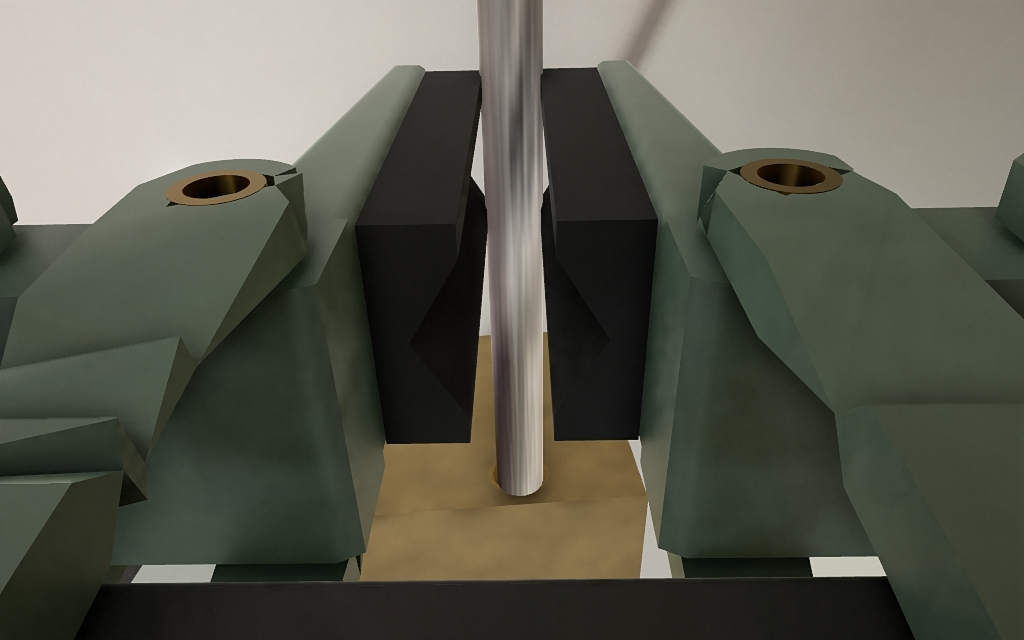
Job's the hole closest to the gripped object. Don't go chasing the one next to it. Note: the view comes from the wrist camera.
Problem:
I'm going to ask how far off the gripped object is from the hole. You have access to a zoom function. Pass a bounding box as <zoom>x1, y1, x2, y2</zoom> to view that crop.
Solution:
<zoom>380, 320, 610, 550</zoom>
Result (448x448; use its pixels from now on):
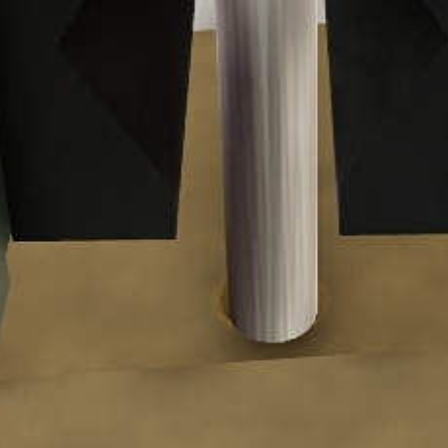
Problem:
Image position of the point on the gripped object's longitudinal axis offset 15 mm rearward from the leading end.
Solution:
x=269, y=184
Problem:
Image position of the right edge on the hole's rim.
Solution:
x=320, y=298
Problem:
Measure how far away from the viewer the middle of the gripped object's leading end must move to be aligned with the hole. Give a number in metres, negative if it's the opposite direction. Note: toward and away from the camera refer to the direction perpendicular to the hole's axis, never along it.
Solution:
0.0032
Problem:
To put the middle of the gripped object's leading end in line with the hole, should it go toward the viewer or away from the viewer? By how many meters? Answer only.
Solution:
0.0032 m away
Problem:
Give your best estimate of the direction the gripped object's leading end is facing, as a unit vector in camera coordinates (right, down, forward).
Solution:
[0.02, 0.86, 0.51]
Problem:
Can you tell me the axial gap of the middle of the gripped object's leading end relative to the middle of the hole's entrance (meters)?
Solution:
0.0011
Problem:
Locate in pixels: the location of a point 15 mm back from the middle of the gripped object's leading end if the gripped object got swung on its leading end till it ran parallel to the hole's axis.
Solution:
x=271, y=183
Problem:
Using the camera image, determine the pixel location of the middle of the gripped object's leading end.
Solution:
x=272, y=313
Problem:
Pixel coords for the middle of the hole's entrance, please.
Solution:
x=269, y=298
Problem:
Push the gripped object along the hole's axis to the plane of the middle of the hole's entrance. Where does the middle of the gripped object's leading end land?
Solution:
x=272, y=322
